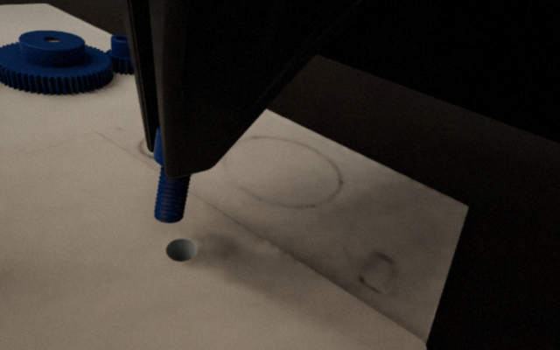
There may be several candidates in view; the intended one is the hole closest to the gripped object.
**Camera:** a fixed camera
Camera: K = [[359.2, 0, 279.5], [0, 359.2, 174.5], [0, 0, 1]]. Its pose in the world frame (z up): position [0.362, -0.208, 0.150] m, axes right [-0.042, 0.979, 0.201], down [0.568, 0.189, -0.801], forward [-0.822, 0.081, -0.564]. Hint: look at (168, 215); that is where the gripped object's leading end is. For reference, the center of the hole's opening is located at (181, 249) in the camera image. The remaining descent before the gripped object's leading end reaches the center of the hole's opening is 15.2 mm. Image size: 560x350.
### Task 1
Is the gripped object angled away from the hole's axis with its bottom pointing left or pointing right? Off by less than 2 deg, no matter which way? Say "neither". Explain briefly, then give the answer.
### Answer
Bottom at (168, 215)
10 mm back along its center line: (173, 184)
If it were straight, that would be at (169, 188)
The difference has a component of 4.0 px right
At about 3.84 px/mm, that's 4.0 / 3.84 = 1.0 mm
Its upper end leans asin(1.0 / 10) = 6° that way, so its bottom points left
Answer: Left
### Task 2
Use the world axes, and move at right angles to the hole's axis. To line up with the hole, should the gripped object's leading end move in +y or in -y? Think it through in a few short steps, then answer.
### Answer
Move right ≈ 4.3 mm, along [-0.23, 0.97, 0.00]
Move away from the camera ≈ 1.0 mm, along [-0.97, -0.23, 0.00]
y: 4.3 × 0.97 + 1.0 × -0.23 = 3.9 mm
Answer: +y
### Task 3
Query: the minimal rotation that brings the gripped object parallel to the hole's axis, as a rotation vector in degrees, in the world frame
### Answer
[3, 13, 0]
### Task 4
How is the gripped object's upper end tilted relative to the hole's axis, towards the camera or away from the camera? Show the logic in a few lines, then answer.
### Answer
Bottom at (168, 215)
10 mm back along its center line: (173, 184)
If it were straight, that would be at (169, 188)
The difference has a component of 4.8 px away from the camera
At about 2.29 px/mm, that's 4.8 / 2.29 = 2.1 mm
Its upper end leans asin(2.1 / 10) = 12° that way, so its bottom points towards the camera
Answer: Away
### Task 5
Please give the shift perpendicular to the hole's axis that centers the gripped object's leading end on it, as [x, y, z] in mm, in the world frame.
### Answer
[-2.0, 4.0, 0.0]
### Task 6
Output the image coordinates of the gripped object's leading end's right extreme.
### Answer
(183, 217)
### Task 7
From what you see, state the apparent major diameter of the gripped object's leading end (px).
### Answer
30 px
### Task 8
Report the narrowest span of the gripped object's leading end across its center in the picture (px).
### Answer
15 px
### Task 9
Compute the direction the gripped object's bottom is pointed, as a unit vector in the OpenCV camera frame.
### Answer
[-0.26, 0.90, 0.36]
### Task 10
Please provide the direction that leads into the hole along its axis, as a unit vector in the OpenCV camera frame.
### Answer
[-0.20, 0.80, 0.56]
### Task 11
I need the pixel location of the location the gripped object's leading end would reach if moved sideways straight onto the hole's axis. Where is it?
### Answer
(184, 213)
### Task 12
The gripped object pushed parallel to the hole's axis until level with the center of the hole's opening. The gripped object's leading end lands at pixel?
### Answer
(167, 251)
